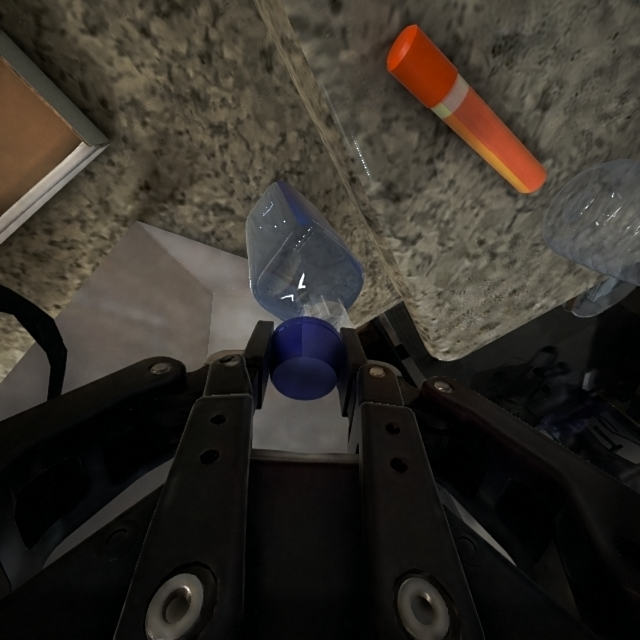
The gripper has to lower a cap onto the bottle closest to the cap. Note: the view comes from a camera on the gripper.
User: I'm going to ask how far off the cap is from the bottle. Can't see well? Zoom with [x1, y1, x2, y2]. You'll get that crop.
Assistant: [210, 230, 400, 420]
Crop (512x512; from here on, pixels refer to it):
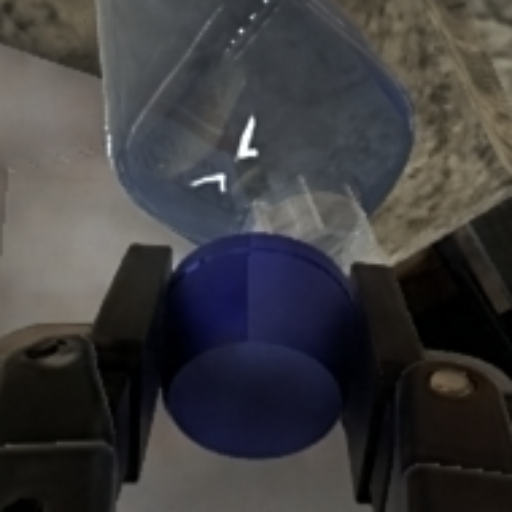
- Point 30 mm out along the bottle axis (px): (373, 410)
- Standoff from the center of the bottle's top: 9.0 mm
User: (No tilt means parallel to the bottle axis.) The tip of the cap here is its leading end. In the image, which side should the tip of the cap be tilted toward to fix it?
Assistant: Left
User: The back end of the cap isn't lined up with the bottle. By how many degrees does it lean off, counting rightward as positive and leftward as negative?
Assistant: -11°
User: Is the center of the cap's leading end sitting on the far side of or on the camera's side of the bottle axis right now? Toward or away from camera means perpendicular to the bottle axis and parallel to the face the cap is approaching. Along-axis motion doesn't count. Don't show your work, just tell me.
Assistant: Camera's side
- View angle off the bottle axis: 44 deg
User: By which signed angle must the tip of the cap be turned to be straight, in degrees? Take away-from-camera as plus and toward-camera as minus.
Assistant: -5°
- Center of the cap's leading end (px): (259, 305)
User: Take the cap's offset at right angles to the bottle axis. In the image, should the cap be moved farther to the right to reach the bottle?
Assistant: Yes
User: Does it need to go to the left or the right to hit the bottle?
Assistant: right
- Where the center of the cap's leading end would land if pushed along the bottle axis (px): (250, 271)
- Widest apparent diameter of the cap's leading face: 189 px
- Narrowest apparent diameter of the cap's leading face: 142 px
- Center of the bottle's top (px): (324, 283)
